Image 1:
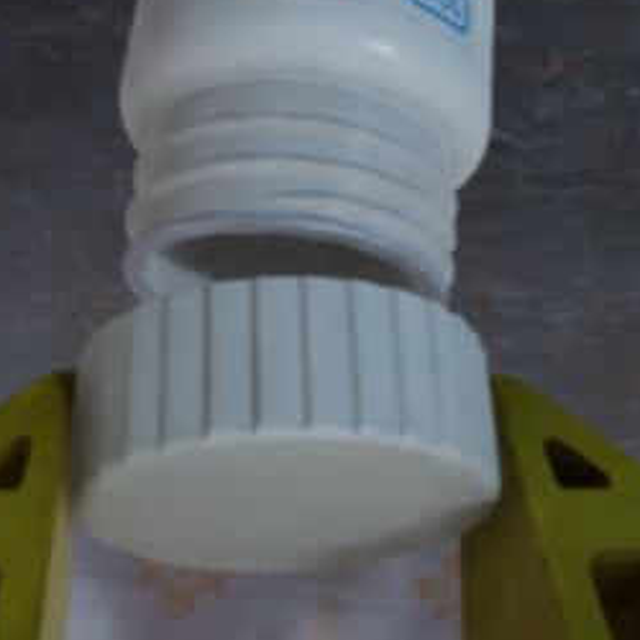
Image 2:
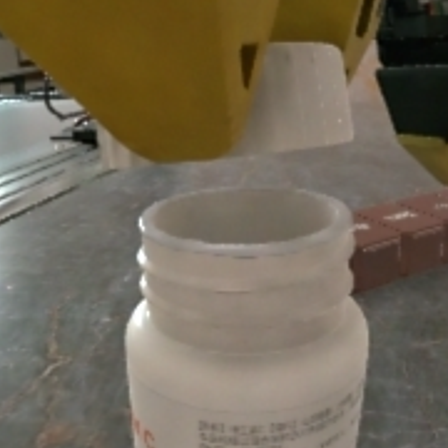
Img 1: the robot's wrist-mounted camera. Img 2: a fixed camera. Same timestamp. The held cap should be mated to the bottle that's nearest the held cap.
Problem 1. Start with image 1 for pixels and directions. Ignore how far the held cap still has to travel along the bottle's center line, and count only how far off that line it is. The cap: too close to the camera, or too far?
Too close

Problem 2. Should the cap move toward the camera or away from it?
away

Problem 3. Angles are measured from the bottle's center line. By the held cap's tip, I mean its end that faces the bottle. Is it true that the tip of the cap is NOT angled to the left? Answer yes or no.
no

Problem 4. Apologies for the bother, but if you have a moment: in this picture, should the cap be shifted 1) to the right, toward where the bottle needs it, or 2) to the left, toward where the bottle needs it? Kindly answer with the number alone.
2

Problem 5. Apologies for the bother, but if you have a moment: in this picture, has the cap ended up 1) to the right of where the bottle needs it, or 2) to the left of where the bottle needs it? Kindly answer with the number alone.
1

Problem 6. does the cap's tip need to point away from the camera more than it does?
no

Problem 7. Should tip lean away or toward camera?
toward

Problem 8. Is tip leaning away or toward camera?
away
